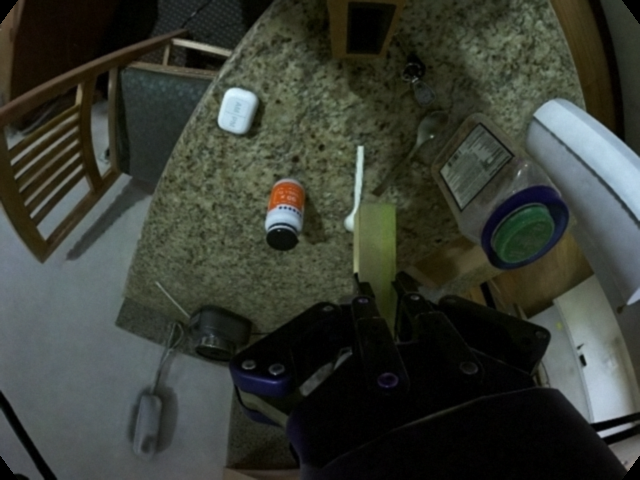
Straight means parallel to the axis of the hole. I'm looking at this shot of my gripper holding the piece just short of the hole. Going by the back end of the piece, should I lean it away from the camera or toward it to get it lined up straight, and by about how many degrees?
Away from the camera, 16°
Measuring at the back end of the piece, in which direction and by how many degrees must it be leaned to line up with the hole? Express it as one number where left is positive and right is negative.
+3°
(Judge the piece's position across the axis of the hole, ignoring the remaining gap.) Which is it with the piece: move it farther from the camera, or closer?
Move it farther from the camera, 10 mm.
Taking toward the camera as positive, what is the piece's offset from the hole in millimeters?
10 mm
